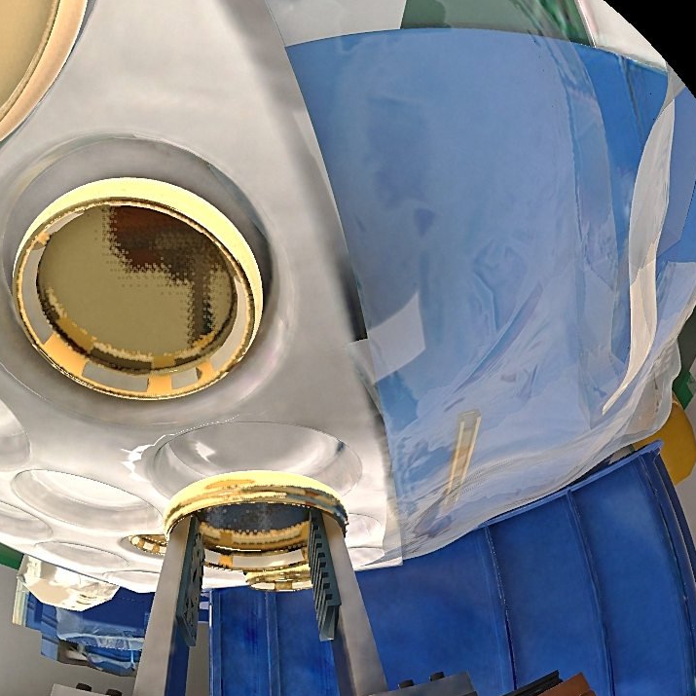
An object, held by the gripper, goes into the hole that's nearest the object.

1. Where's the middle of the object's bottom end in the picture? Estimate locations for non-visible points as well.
[255, 517]

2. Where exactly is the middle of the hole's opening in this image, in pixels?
[256, 483]

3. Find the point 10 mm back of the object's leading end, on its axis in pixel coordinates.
[256, 542]

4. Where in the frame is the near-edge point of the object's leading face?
[254, 467]

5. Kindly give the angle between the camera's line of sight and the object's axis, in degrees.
63

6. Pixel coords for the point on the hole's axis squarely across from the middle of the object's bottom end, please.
[257, 521]

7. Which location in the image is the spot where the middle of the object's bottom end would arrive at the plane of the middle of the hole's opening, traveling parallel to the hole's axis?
[254, 478]

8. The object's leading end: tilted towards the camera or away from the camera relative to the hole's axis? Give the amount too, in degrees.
8° away

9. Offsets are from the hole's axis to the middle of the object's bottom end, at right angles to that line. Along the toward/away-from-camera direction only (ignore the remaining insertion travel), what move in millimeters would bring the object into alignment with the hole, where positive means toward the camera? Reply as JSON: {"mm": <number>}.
{"mm": -4.0}

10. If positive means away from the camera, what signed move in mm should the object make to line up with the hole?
+4.0 mm
